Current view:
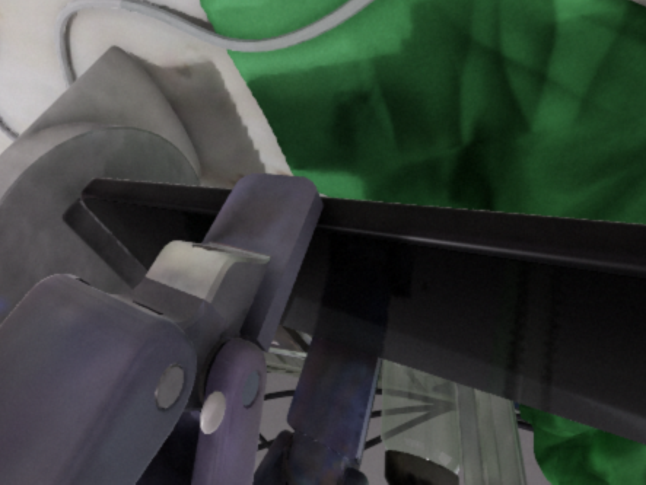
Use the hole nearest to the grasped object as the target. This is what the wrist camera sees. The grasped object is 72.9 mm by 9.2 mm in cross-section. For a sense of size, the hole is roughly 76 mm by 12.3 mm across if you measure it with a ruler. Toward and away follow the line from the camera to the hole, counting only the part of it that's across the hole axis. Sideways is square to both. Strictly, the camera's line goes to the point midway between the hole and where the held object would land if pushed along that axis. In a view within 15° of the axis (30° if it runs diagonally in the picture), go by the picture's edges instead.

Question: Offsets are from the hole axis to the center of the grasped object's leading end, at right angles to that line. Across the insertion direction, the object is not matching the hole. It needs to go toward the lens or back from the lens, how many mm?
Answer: Back from the lens, 14.7 mm.
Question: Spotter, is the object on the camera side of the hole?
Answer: Yes
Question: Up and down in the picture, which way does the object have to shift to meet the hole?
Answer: Down
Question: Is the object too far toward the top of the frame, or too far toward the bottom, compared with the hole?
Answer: Too far toward the top
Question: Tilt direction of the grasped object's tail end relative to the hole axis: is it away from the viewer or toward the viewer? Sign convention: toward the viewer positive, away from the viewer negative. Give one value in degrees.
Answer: -1.4
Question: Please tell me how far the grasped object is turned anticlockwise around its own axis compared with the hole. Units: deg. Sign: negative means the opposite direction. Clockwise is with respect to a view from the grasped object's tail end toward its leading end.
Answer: 0.7
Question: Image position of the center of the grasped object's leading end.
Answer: x=126, y=236
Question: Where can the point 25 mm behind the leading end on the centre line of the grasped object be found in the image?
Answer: x=167, y=245
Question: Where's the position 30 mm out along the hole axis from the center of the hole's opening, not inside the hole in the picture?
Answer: x=154, y=276
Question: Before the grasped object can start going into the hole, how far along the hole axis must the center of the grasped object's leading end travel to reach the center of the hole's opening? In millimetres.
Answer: 17.9 mm
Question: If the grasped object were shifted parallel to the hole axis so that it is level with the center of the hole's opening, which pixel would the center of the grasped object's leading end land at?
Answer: x=105, y=226
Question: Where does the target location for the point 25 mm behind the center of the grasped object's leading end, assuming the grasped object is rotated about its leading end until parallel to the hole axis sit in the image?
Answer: x=162, y=253
